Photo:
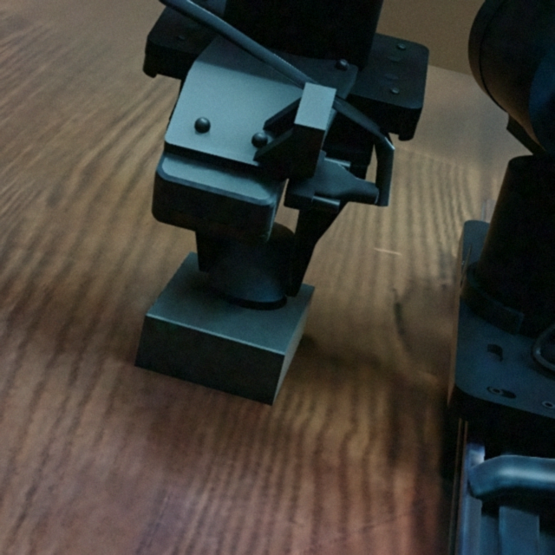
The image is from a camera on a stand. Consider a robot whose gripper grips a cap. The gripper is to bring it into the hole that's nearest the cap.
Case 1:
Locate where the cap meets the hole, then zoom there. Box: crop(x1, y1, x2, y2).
crop(150, 210, 330, 390)
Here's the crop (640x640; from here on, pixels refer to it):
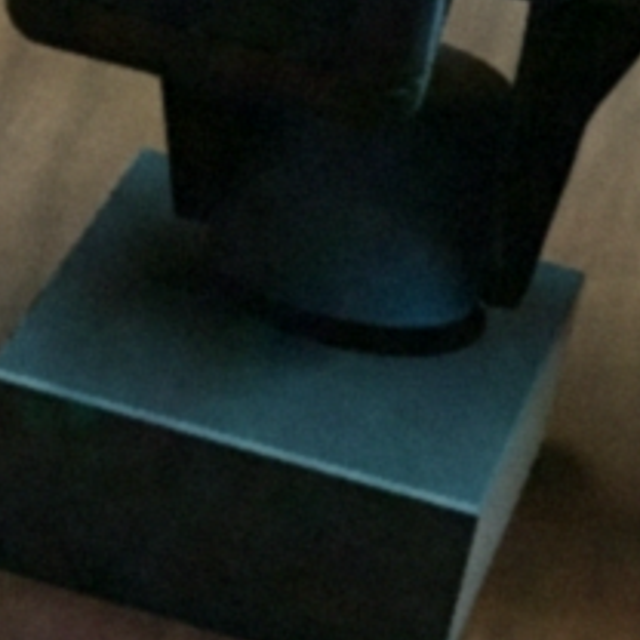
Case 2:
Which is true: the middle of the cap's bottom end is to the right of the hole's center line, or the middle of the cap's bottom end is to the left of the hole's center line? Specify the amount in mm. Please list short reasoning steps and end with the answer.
Leading end at (336, 274), hole at (348, 292)
Gap along the axis ≈ 2.3 mm
Pushed straight in, it lands at (332, 292)
Its miss has a component of 15.7 px to the left
Scale that way ≈ 8.7 px/mm
Offset = 15.7 / 8.7 = 1.8 mm
=> left, 1.8 mm
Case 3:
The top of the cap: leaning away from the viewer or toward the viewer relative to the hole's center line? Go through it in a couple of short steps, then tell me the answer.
Leading end at (336, 274)
10 mm back along its center line: (355, 193)
If it were straight, that would be at (355, 195)
The difference has a component of 3.0 px away from the viewer
At about 3.24 px/mm, that's 3.0 / 3.24 = 0.9 mm
Its top leans asin(0.9 / 10) = 5° that way, so its leading end points toward the viewer
=> away
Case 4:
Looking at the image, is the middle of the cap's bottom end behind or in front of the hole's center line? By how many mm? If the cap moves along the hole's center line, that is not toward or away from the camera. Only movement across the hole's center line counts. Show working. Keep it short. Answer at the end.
Leading end at (336, 274), hole at (348, 292)
Gap along the axis ≈ 2.3 mm
Pushed straight in, it lands at (332, 292)
Its miss has a component of 3.5 px toward the viewer
Scale that way ≈ 3.37 px/mm
Offset = 3.5 / 3.37 = 1.0 mm
=> in front, 1.0 mm
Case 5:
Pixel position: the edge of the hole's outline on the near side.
(335, 347)
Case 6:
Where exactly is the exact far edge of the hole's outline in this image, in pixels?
(360, 240)
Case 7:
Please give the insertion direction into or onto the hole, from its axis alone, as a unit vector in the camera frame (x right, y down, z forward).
[-0.22, 0.90, 0.37]
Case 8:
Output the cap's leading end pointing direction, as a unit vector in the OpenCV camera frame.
[-0.22, 0.93, 0.29]
